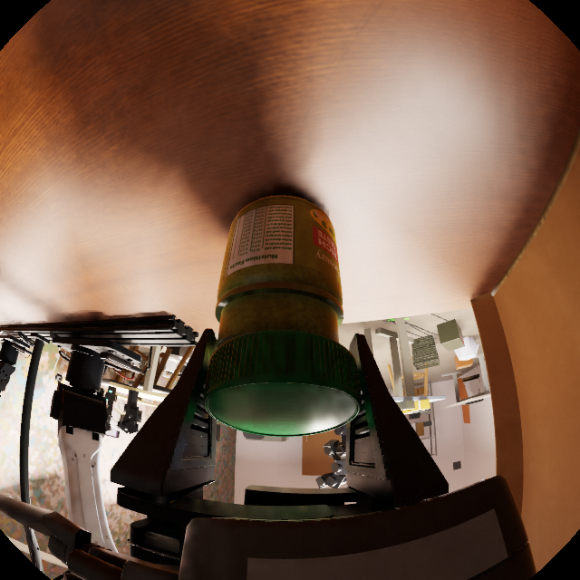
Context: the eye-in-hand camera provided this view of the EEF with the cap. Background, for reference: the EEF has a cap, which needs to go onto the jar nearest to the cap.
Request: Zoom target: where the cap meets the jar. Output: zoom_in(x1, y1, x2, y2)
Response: zoom_in(120, 230, 390, 500)
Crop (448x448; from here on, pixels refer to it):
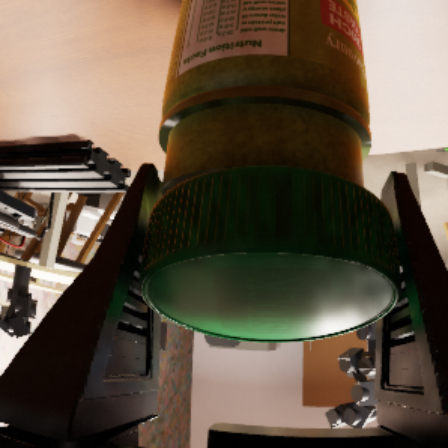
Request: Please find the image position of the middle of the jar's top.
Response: [263, 204]
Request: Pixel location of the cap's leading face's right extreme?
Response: [390, 240]
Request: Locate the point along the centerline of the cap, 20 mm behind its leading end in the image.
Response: [269, 308]
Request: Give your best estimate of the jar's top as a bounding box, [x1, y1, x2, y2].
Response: [160, 167, 365, 227]
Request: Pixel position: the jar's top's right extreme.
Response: [364, 206]
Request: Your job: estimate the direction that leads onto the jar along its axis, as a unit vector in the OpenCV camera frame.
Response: [0.02, -0.86, 0.51]
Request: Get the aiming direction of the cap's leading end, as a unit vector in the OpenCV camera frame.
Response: [0.00, -0.67, 0.75]
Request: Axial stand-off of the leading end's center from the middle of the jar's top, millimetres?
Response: 12.0 mm
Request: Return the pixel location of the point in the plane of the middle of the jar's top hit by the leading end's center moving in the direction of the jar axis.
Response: [272, 200]
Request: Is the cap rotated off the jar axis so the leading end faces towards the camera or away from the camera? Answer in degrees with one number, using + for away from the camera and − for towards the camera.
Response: +18
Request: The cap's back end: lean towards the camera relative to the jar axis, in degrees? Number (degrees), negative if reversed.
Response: +18
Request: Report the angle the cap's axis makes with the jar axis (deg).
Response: 18 degrees
